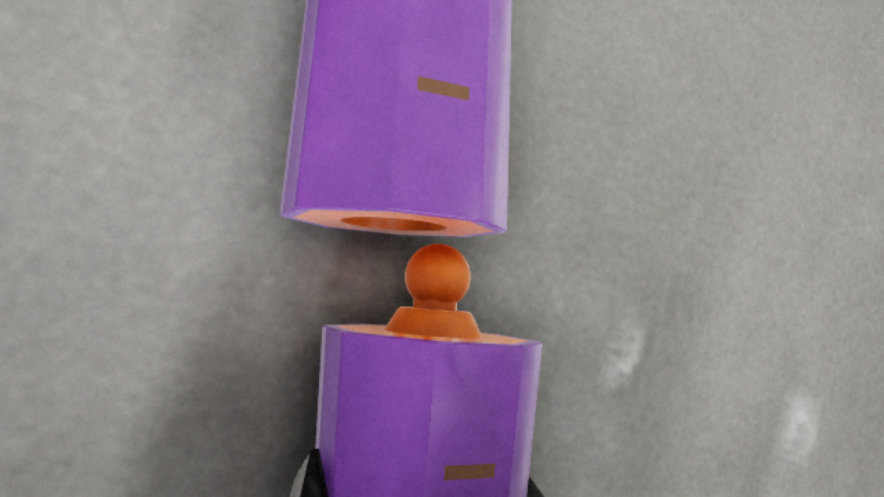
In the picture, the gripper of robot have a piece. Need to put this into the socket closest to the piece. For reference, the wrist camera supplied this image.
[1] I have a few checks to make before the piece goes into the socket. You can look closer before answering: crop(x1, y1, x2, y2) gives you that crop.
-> crop(310, 187, 620, 497)
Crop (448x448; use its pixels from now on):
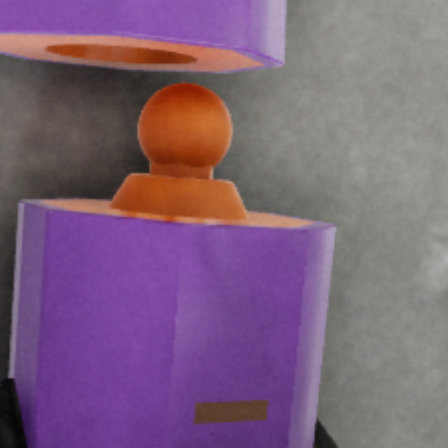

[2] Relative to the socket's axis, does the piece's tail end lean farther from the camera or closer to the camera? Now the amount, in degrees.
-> Closer, 1°

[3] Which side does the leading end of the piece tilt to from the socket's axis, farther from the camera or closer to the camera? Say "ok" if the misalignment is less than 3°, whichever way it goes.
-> ok

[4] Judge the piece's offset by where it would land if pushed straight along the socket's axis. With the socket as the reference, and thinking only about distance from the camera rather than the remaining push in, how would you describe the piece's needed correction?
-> Closer to the camera

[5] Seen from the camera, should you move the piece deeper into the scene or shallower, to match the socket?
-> Shallower

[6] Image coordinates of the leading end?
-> (188,83)

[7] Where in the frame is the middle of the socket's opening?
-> (122,53)

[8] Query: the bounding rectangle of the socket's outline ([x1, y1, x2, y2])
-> [47, 44, 195, 62]

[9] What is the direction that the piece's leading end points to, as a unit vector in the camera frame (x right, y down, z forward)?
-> [0.08, -0.99, 0.08]

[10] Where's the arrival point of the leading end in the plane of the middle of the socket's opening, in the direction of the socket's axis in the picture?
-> (190,62)
